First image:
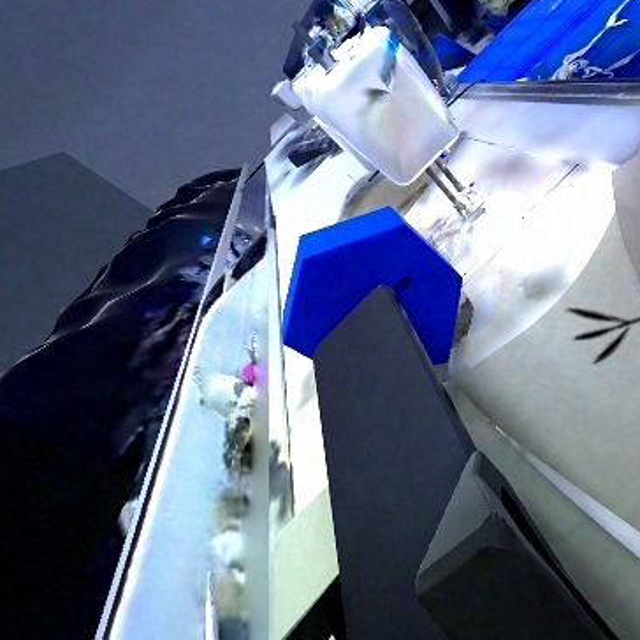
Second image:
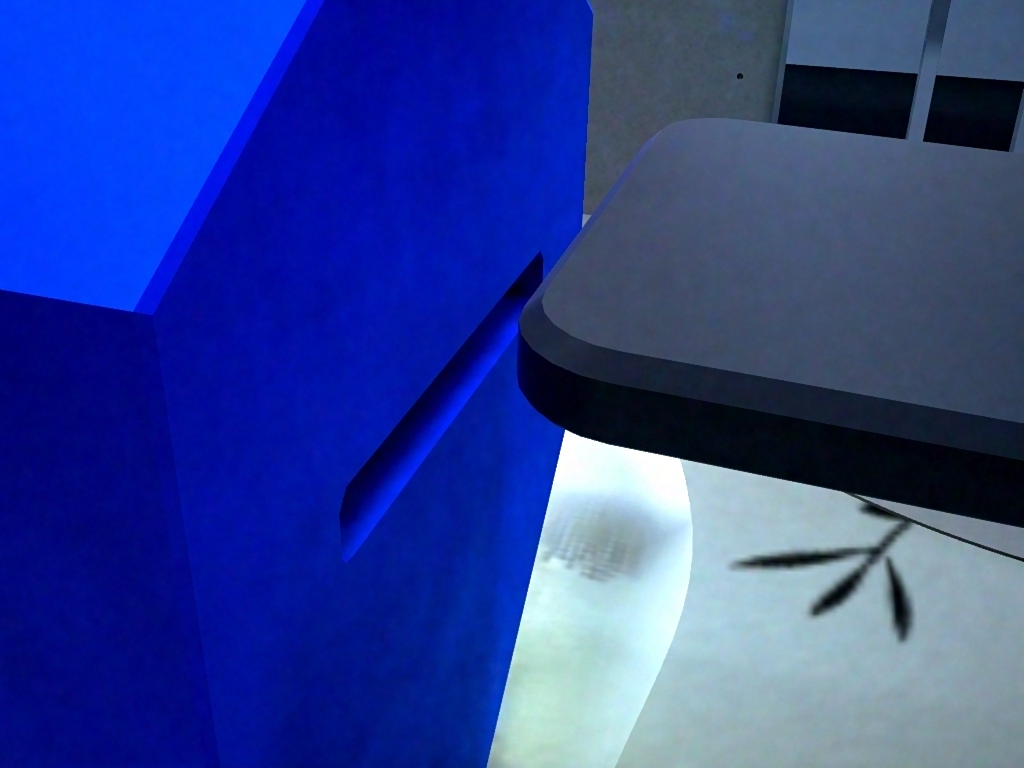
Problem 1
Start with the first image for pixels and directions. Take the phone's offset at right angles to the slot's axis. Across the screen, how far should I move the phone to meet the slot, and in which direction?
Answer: 20 mm to the right
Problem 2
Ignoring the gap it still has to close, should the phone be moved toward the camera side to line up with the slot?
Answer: No
